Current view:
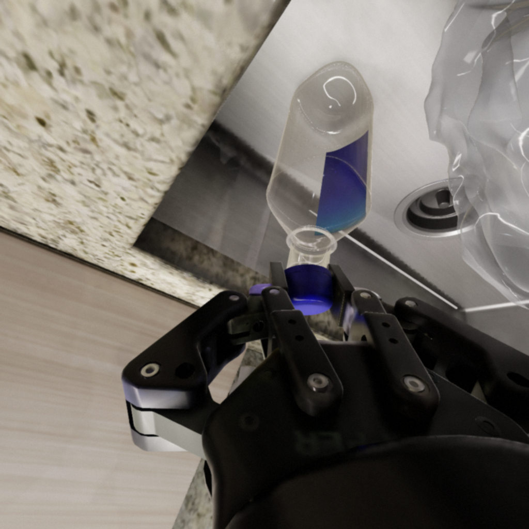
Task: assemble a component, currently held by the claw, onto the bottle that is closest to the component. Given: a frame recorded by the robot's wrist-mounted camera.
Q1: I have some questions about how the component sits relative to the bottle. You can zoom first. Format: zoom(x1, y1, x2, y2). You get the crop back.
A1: zoom(260, 230, 360, 330)
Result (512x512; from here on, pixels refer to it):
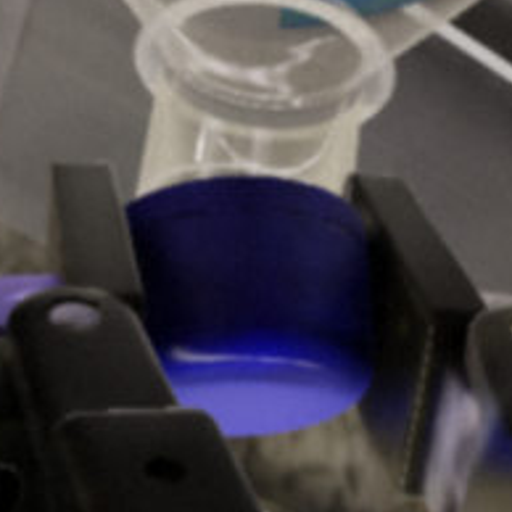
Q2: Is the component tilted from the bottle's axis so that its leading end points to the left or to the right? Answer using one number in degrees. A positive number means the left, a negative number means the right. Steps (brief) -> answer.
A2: Leading end at (231, 237)
10 mm back along its center line: (236, 317)
If it were straight, that would be at (219, 315)
The difference has a component of 17.0 px to the right
At about 9.05 px/mm, that's 17.0 / 9.05 = 1.9 mm
Its back end leans asin(1.9 / 10) = 11° that way, so its leading end points to the left
Final answer: 11
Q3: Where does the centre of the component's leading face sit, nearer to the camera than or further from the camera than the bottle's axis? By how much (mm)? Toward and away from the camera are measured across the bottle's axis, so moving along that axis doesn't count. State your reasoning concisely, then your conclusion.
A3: Leading end at (231, 237), bottle at (240, 214)
Gap along the axis ≈ 4.9 mm
Pushed straight on, it lands at (236, 200)
Its miss has a component of 13.5 px nearer to the camera
Scale that way ≈ 4.05 px/mm
Offset = 13.5 / 4.05 = 3.3 mm
Final answer: nearer, 3.3 mm
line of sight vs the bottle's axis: 62°
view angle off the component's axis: 63°
